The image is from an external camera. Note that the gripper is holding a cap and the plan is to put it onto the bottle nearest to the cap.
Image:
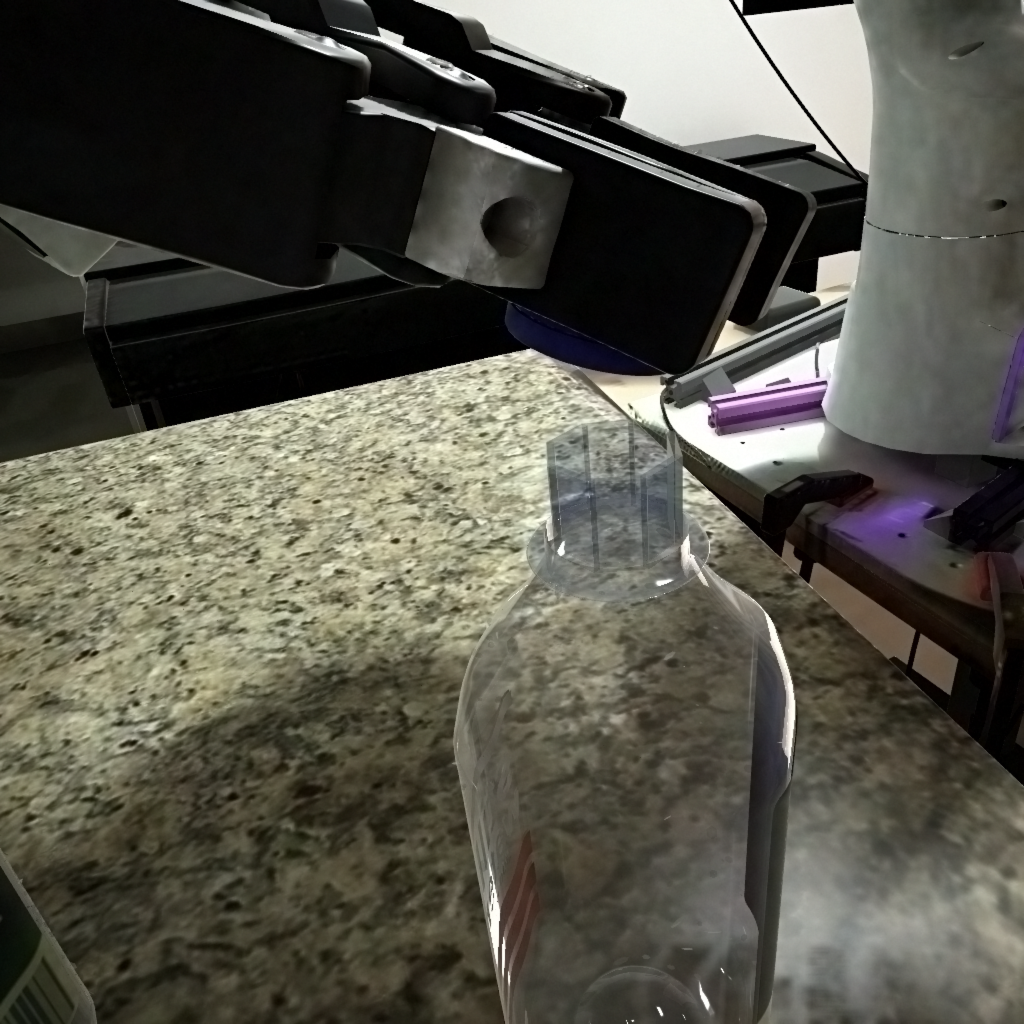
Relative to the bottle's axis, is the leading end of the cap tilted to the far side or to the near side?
Near side
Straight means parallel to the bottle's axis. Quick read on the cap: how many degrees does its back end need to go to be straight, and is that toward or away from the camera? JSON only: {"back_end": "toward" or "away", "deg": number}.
{"back_end": "toward", "deg": 1.7}
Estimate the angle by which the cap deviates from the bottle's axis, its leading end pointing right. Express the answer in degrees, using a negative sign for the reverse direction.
-16.5
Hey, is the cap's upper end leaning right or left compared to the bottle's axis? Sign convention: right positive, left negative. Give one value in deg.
+16.5
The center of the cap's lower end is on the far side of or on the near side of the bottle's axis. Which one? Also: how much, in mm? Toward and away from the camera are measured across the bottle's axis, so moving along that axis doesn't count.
0.8 mm to the far side
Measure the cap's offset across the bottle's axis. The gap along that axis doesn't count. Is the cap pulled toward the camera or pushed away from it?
pushed
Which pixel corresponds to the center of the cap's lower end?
(594, 339)
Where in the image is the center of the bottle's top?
(612, 449)
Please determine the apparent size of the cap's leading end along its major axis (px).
184
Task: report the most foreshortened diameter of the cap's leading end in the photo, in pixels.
56
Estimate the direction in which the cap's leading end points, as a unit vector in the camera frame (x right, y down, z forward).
[-0.19, 0.85, 0.49]
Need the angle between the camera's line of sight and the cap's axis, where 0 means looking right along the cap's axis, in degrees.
72.7
